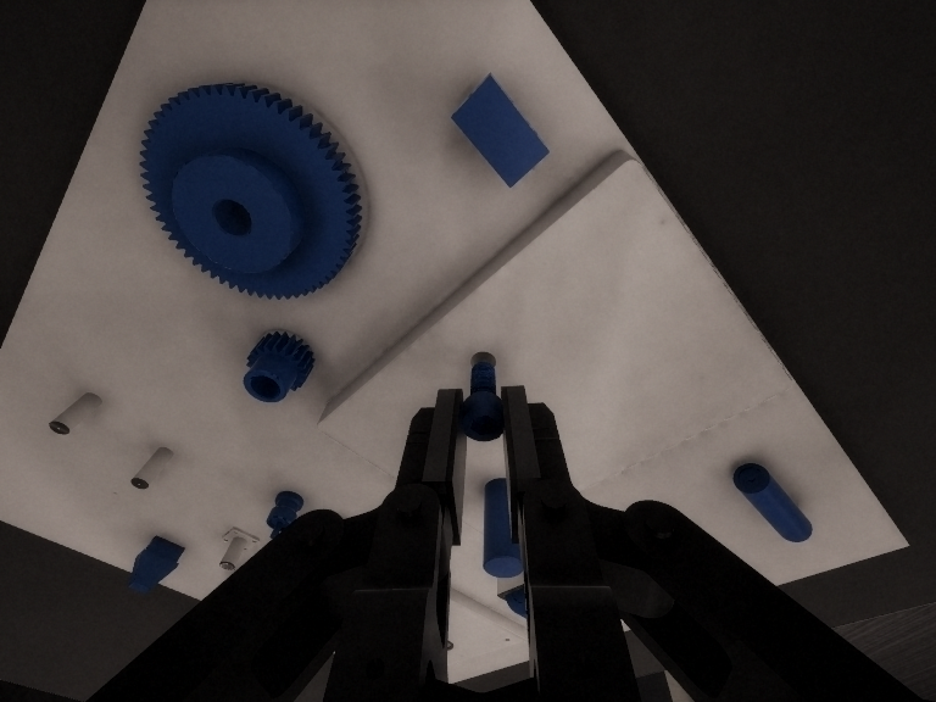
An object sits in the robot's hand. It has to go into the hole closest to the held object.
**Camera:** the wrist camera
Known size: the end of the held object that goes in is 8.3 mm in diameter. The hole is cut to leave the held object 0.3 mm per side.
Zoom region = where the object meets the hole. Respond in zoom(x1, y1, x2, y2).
zoom(400, 300, 530, 430)
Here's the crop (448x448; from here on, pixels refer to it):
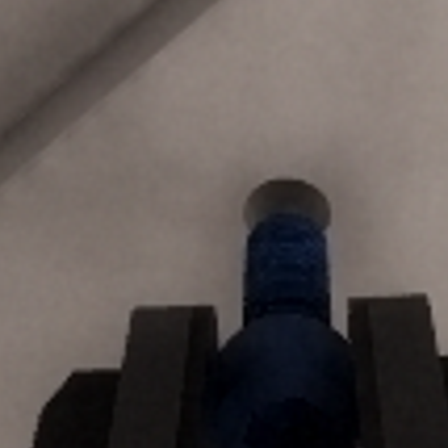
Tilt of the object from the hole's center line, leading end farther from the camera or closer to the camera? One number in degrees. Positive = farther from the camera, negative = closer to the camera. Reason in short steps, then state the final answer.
If it were straight, the object would be seen about 38° from end-on
It's seen about 33° from end-on
Its tail end leans 38 - 33 = 5° closer to the camera, so its leading end points farther from the camera
Answer: 5
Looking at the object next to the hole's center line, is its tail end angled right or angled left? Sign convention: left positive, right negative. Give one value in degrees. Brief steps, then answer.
Leading end at (286, 245)
20 mm back along its center line: (284, 369)
If it were straight, that would be at (281, 383)
The difference has a component of 2.4 px right
At about 11.23 px/mm, that's 2.4 / 11.23 = 0.2 mm
Its tail end leans asin(0.2 / 20) = 1° that way, so its leading end points left
Answer: -1
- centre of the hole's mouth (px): (286, 214)
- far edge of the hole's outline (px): (285, 248)
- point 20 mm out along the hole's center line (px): (282, 342)
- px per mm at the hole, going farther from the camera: 7.7
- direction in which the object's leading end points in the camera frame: [0.04, -0.51, 0.86]
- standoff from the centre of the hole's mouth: 6.3 mm
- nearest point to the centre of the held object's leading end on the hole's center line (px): (285, 251)
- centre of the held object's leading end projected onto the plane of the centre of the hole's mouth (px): (287, 208)
